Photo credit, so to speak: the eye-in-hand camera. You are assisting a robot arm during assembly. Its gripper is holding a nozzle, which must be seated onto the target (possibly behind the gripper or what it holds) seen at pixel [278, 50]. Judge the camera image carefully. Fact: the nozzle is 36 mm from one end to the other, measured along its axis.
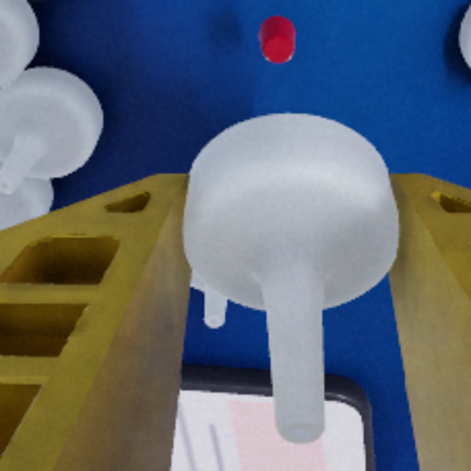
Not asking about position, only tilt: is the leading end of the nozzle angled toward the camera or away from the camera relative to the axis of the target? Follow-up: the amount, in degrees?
Toward, 9°

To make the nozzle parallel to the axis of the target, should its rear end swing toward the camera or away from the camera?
Toward

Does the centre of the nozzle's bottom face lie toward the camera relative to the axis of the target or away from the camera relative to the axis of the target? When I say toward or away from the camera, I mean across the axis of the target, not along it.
Away

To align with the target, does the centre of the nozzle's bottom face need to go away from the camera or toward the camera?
Toward

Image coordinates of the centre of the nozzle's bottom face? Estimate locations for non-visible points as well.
x=287, y=191

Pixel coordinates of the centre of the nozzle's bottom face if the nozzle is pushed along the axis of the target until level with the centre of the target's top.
x=280, y=83
